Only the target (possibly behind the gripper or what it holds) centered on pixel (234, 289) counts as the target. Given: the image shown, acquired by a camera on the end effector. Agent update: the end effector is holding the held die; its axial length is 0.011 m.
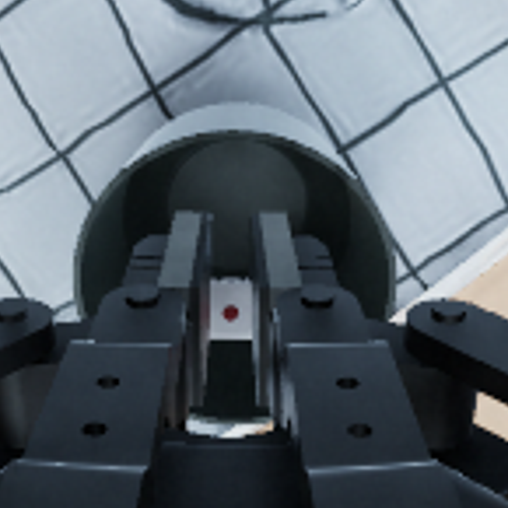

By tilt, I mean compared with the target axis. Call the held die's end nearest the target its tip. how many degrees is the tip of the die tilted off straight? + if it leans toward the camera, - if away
-15°
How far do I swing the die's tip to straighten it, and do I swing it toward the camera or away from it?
15°, toward the camera
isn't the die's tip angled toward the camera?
no
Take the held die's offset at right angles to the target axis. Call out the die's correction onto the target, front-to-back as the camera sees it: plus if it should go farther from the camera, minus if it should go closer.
+4.3 mm
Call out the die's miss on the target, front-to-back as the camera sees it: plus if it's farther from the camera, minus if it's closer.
-4.3 mm
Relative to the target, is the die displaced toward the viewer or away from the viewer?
Toward the viewer
